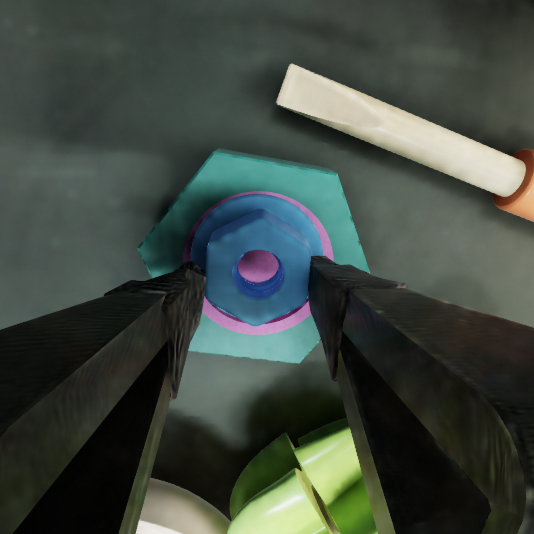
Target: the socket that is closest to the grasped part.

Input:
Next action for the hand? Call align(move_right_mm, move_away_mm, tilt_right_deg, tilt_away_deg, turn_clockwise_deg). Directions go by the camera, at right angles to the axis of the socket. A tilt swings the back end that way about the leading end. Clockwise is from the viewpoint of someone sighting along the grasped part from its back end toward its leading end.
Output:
align(0.3, 4.6, 0, -1, 0)
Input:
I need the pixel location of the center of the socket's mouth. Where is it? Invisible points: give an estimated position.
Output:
x=259, y=266
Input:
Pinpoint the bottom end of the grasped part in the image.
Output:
x=257, y=258
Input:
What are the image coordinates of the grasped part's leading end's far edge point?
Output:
x=259, y=317
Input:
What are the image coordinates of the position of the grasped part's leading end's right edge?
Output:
x=322, y=255
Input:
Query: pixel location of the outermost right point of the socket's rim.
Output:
x=321, y=264
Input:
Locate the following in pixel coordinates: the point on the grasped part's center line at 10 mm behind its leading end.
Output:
x=258, y=270
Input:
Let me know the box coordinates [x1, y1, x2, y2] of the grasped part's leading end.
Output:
[191, 193, 322, 317]
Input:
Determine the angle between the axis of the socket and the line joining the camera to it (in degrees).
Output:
18 degrees
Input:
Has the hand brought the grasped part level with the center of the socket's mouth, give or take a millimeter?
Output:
No
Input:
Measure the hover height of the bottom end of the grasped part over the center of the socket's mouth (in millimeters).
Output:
7.1 mm
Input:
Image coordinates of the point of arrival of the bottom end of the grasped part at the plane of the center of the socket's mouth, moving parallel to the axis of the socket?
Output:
x=257, y=250
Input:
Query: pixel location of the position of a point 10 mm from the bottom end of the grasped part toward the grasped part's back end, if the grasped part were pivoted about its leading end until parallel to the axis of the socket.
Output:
x=258, y=269
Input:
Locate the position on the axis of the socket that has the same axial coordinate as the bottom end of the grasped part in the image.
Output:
x=259, y=274
